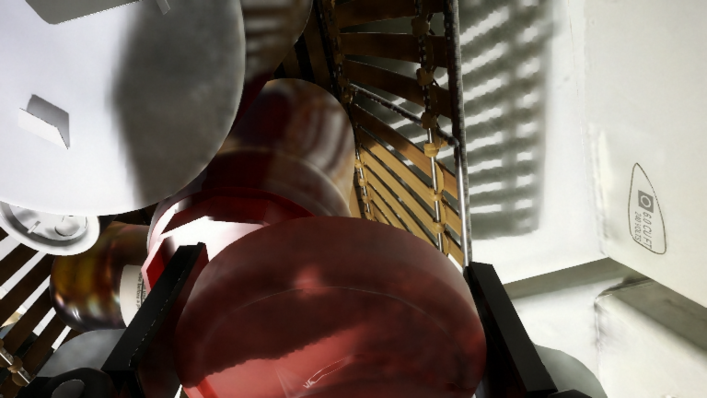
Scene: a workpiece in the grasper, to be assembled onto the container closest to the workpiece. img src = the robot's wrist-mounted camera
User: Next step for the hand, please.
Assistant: Move the workpiece 25.5 mm left and 21.3 mm to the far side. Then guide it straight on.
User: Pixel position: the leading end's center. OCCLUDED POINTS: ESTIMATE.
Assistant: (332, 329)
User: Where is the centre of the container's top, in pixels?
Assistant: (240, 294)
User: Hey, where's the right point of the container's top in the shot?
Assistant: (333, 311)
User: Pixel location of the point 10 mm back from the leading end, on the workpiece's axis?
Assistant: (331, 367)
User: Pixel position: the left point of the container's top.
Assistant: (142, 277)
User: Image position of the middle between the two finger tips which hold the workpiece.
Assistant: (336, 262)
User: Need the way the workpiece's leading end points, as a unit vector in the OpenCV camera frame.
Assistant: [-0.01, -0.54, 0.84]
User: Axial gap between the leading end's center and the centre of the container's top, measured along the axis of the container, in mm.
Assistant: 25.2 mm
